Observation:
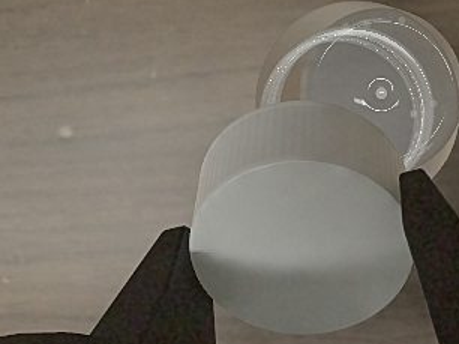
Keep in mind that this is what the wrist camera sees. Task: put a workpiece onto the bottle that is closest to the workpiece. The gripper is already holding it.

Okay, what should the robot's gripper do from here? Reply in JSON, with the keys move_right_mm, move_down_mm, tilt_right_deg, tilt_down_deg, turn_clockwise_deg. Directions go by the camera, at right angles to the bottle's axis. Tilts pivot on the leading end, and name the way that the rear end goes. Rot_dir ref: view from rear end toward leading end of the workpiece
{"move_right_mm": 4.1, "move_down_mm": -11.5, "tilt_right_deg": -9, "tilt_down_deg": -25, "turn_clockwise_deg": 0}
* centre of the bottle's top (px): (338, 119)
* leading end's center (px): (305, 191)
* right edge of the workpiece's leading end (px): (408, 184)
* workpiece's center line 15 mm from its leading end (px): (303, 244)
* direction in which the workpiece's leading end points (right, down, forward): [-0.07, -0.62, 0.78]
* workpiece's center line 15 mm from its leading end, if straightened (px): (287, 207)
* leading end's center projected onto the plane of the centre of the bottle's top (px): (318, 179)
